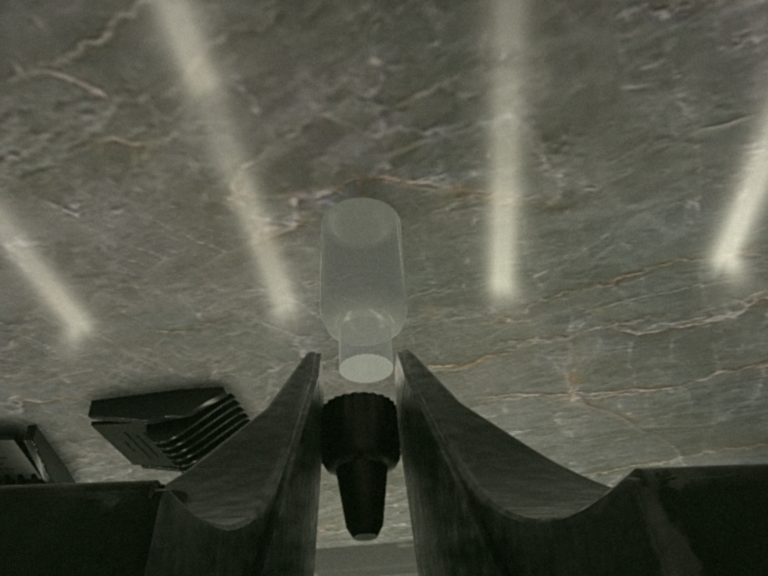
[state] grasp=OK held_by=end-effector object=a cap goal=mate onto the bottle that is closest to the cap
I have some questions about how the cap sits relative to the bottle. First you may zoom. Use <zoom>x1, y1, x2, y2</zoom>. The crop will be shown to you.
<zoom>250, 280, 540, 570</zoom>
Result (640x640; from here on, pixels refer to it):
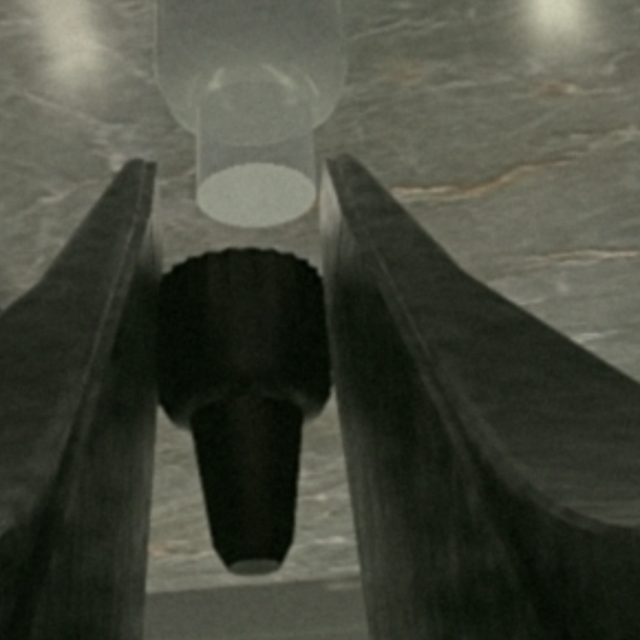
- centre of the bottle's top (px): [256, 196]
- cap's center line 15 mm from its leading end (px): [248, 444]
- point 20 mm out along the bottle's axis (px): [263, 386]
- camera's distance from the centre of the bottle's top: 15.5 cm
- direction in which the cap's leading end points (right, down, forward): [-0.07, -0.81, 0.59]
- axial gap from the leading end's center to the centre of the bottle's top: 11.5 mm
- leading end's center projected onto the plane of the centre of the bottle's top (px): [236, 178]
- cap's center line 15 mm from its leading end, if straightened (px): [244, 441]

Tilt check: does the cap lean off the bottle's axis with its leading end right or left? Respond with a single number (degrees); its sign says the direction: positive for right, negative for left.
-1

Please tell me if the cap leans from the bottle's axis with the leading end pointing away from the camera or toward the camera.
toward

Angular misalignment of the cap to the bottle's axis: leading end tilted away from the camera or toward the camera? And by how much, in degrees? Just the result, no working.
toward, 2°

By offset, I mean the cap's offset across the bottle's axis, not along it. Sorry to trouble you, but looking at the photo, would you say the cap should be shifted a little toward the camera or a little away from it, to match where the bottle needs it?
away

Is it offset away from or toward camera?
Toward
